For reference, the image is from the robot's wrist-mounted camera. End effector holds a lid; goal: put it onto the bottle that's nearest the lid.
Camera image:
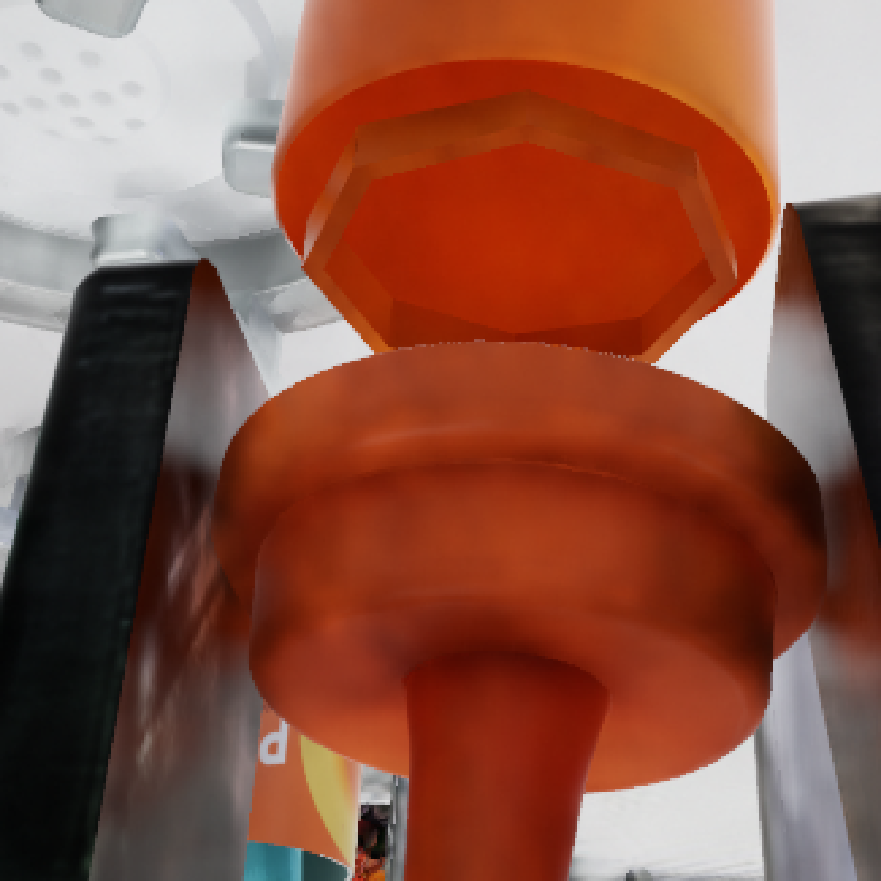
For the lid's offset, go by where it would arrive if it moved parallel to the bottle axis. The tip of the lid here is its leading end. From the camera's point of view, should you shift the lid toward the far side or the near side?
The far side
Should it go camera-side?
No.
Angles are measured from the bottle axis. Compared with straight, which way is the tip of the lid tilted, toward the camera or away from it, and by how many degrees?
Away from the camera, 6°
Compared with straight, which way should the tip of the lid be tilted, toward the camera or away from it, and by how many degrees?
Toward the camera, 6°
